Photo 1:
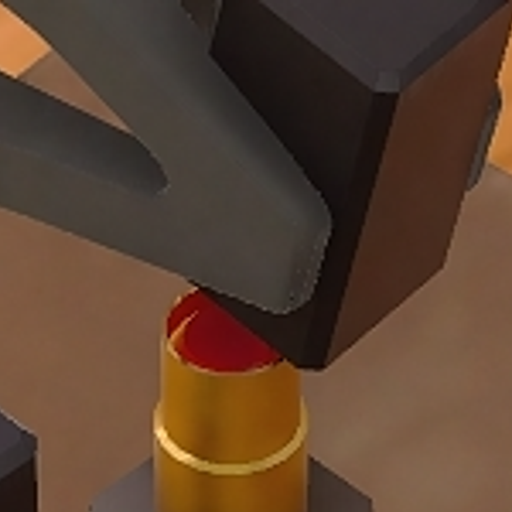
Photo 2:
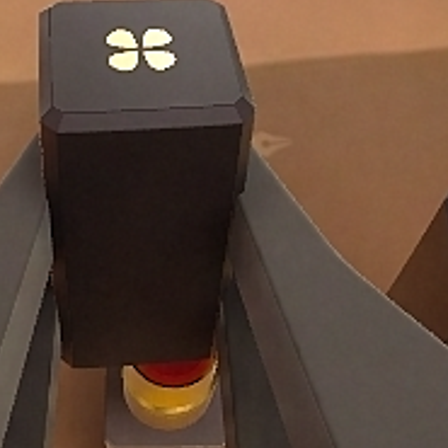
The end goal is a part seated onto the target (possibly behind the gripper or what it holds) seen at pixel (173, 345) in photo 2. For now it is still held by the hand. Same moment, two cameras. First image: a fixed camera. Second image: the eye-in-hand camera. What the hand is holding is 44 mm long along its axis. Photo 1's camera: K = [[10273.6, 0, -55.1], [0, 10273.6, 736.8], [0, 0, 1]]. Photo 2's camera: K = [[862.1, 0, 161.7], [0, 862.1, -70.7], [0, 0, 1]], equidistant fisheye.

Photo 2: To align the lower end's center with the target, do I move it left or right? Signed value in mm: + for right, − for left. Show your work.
Lower end at [134, 301], target at [173, 345]
Gap along the axis ≈ 8.5 mm
Pushed straight on, it lands at [134, 322]
Its miss has a component of 40.1 px left
Scale that way ≈ 7.04 px/mm
Offset = 40.1 / 7.04 = 5.7 mm
=> 5.7
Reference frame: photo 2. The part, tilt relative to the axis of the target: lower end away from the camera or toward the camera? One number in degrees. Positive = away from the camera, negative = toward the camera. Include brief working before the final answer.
Lower end at [134, 301]
30 mm back along its center line: [138, 146]
If it were straight, that would be at [134, 198]
The difference has a component of 55.2 px away from the camera
At about 7.88 px/mm, that's 55.2 / 7.88 = 7.0 mm
Its top leans asin(7.0 / 30) = 13° that way, so its lower end points toward the camera
=> -13
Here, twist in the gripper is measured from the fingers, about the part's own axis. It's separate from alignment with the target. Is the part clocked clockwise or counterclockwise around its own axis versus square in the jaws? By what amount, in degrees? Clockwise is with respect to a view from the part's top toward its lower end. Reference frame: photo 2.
5° counterclockwise
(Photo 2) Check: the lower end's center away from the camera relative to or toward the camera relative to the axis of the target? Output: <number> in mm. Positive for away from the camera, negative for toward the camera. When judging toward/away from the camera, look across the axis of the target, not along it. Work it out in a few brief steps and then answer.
Photo 2: lower end at [134, 301], target at [173, 345]
Photo 1: lower end at [300, 252], target at [231, 328]
Let g be the gap along the axis, d the offset away from photo 2's camera, and s the offset to the right in photo 2
s ≈ -5.7 mm
In photo 2 it looks 5.5 mm out along the axis: 0.32 g + 0.94 d + 0.07 s = 5.5
In photo 1 it looks 7.0 mm out along the axis: 0.72 g - 0.52 d - 0.45 s = 7.0
Solving: g = 8.6 mm, d = 3.4 mm
=> 3.4
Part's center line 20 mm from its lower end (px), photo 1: [335, 122]
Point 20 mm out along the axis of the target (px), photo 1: [230, 170]
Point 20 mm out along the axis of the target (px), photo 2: [179, 294]
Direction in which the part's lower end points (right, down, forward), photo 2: [-0.03, 0.86, 0.50]
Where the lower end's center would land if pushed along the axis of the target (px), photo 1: [300, 318]
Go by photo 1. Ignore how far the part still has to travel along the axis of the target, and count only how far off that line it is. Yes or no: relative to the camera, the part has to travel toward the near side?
Yes
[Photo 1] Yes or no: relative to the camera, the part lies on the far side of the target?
Yes
